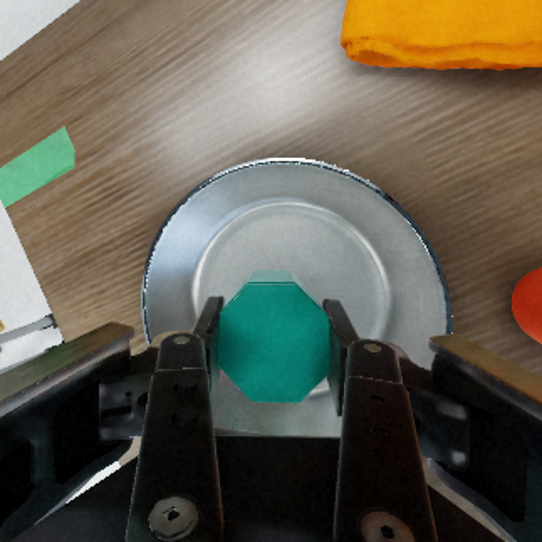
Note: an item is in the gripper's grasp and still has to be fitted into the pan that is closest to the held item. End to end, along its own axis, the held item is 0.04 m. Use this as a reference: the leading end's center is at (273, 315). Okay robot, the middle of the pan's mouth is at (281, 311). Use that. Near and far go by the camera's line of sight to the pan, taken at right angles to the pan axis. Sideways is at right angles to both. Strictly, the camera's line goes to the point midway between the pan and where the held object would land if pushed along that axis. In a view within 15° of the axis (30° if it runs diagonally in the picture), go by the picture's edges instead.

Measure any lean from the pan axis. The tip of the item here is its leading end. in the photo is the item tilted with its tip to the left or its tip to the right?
left

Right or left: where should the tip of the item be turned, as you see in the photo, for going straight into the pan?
right

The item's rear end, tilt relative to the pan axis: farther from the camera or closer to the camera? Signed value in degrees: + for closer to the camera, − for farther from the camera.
9

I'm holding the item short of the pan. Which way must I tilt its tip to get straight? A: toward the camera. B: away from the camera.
A

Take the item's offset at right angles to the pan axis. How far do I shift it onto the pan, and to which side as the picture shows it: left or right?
2.5 mm to the right

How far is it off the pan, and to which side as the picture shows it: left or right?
2.5 mm to the left

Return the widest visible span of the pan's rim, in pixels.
308 px

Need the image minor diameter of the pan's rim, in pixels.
284 px

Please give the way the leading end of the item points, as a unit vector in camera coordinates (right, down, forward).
[0.10, 0.10, 0.99]

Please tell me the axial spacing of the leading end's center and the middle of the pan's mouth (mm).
8.8 mm

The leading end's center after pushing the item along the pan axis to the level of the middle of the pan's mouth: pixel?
(276, 308)
